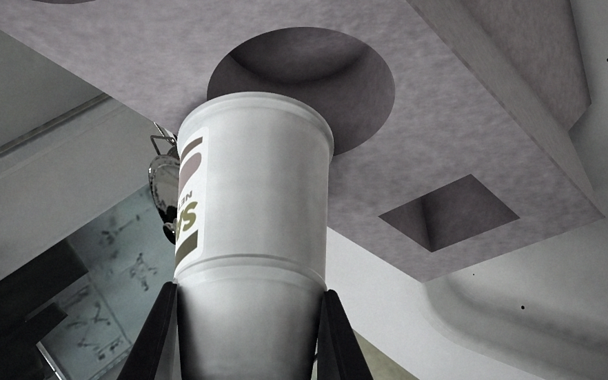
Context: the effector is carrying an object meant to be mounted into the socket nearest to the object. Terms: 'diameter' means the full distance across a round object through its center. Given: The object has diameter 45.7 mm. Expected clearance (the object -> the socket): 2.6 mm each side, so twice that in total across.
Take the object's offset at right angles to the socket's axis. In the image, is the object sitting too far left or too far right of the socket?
Left
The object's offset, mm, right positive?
-12.7 mm
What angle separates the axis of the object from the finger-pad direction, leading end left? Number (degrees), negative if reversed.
+0.5
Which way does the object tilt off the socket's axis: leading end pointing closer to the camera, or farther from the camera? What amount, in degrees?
1.1 degrees closer
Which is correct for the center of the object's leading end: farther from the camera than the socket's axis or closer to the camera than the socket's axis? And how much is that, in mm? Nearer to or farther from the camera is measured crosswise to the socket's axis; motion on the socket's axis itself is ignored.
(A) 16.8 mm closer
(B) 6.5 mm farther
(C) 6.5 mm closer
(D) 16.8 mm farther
D
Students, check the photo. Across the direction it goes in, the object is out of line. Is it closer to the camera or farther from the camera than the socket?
Farther
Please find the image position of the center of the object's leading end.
(255, 145)
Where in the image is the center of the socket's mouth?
(300, 103)
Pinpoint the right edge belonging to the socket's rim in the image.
(394, 102)
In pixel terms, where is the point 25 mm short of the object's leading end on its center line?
(253, 217)
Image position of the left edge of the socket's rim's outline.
(207, 103)
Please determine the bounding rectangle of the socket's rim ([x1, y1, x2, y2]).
[207, 26, 394, 161]
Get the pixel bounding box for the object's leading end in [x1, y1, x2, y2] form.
[178, 90, 333, 189]
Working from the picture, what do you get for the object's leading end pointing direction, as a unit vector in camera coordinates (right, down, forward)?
[0.00, -0.79, 0.61]
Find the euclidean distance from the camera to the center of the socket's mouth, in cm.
14.9 cm
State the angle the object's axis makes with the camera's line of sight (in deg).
50.9
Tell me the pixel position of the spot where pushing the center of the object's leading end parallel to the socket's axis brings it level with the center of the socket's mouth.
(255, 143)
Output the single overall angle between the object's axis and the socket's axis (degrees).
1.1
